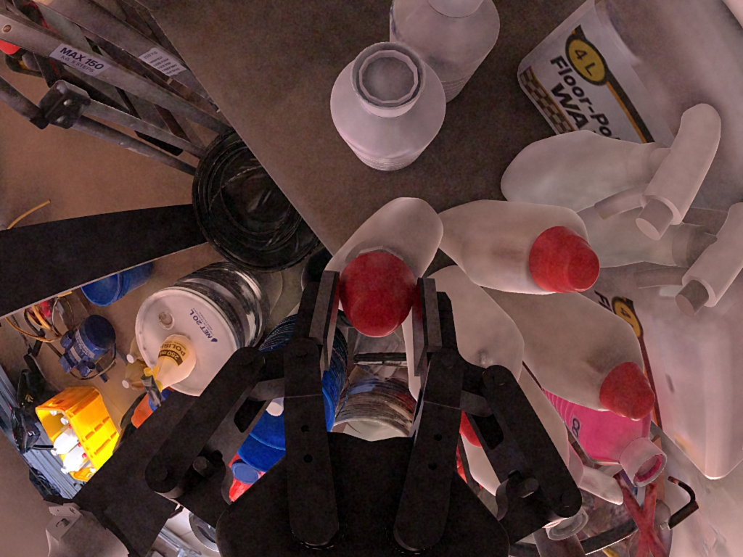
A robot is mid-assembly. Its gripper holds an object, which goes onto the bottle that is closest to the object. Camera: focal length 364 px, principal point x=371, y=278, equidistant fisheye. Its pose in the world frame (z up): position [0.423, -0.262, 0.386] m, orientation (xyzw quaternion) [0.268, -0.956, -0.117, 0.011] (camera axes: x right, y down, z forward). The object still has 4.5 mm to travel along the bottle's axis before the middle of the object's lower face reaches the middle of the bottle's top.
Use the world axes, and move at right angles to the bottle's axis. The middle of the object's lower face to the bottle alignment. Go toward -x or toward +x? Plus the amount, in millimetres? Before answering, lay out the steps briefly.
Move to the right ≈ 0.0 mm, along [-0.86, -0.52, 0.00]
Move toward the bottom of the picture ≈ -3.8 mm, along [-0.52, 0.86, 0.00]
x: 0.0 × -0.86 + -3.8 × -0.52 = 2.0 mm
=> +x, 2.0 mm
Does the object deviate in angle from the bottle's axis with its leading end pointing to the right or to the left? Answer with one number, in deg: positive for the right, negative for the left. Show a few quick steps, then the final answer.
Leading end at x=377, y=289
20 mm back along its center line: x=376, y=306
If it were straight, that would be at x=375, y=302
The difference has a component of 0.4 px to the right
At about 2.53 px/mm, that's 0.4 / 2.53 = 0.2 mm
Its back end leans asin(0.2 / 20) = 1° that way, so its leading end points to the left
=> -1
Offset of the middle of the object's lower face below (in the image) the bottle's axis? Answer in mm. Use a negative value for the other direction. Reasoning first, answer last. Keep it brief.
Leading end at x=377, y=289, bottle at x=377, y=278
Gap along the axis ≈ 4.5 mm
Pushed straight on, it lands at x=377, y=286
Its miss has a component of 7.9 px toward the bottom of the picture
Scale that way ≈ 2.12 px/mm
Offset = 7.9 / 2.12 = 3.7 mm
=> 3.7
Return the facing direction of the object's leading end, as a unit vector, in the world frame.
[0.05, -0.07, -1.00]
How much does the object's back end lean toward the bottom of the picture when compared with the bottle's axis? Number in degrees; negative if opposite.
5
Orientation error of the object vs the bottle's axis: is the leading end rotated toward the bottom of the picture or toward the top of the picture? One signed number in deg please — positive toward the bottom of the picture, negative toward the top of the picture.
-5
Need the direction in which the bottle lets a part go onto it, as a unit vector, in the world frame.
[0.00, 0.00, -1.00]
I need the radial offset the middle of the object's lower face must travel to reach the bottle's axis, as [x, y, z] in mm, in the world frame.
[1.9, -3.2, 0.0]
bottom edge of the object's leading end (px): x=377, y=324
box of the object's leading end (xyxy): [338, 251, 416, 324]
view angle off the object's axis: 20°
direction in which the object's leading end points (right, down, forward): [0.03, -0.31, 0.95]
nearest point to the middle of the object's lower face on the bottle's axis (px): x=377, y=281
